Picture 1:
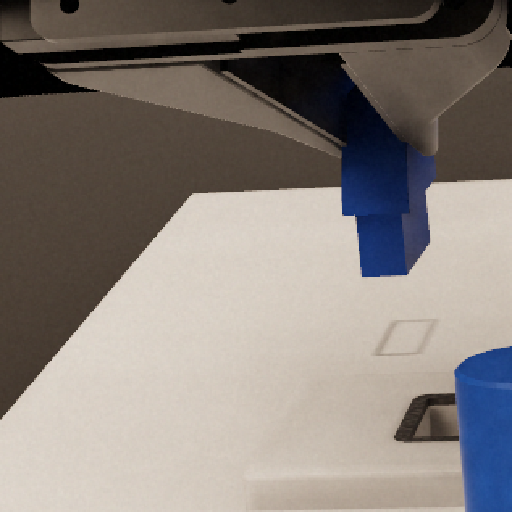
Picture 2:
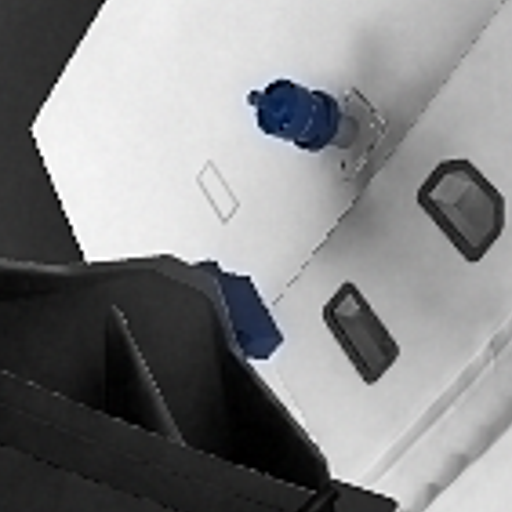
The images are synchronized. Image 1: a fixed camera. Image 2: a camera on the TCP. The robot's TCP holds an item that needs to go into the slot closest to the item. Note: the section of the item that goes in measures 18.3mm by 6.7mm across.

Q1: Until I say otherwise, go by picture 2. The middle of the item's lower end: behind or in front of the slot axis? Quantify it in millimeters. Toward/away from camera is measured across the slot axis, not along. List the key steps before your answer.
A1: Picture 2: leading end at x=257, y=317, slot at x=358, y=331
Picture 1: leading end at x=396, y=259, slot at x=443, y=416
Let g be the gap along the axis, d the offset away from picture 2's camera, and s the offset downward in picture 2
s ≈ 0.1 mm
In picture 2 it looks 21.6 mm out along the axis: 0.65 g + 0.76 d = 21.6
In picture 1 it looks 23.4 mm out along the axis: 0.96 g + 0.25 d - 0.15 s = 23.4
Solving: g = 21.9 mm, d = 9.7 mm
Answer: behind, 9.7 mm

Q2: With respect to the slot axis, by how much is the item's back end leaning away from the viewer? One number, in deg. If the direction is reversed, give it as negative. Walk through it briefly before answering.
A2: Leading end at x=257, y=317
10 mm back along its center line: x=222, y=312
If it were straight, that would be at x=222, y=311
The difference has a component of 0.1 px toward the viewer
At about 3.19 px/mm, that's 0.1 / 3.19 = 0.0 mm
Its back end leans asin(0.0 / 10) = 0° that way
Answer: 0

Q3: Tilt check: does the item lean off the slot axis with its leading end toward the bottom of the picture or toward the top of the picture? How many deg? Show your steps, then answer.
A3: Leading end at x=257, y=317
10 mm back along its center line: x=222, y=312
If it were straight, that would be at x=222, y=311
The difference has a component of 0.9 px toward the bottom of the picture
At about 4.86 px/mm, that's 0.9 / 4.86 = 0.2 mm
Its back end leans asin(0.2 / 10) = 1° that way, so its leading end points toward the top of the picture
Answer: up, 1 degree
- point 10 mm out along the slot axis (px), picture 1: x=438, y=350
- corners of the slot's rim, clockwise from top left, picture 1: x=427, y=398, x=478, y=396, x=460, y=436, x=408, y=437
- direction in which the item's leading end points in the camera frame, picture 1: [0.12, 0.96, 0.26]
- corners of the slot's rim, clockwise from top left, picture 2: x=347, y=289, x=391, y=351, x=370, y=375, x=328, y=313
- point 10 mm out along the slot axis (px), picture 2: x=328, y=327
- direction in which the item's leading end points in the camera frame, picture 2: [0.73, 0.23, 0.64]
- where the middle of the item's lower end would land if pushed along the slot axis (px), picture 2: x=326, y=327
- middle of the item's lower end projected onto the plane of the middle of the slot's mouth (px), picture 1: x=407, y=403
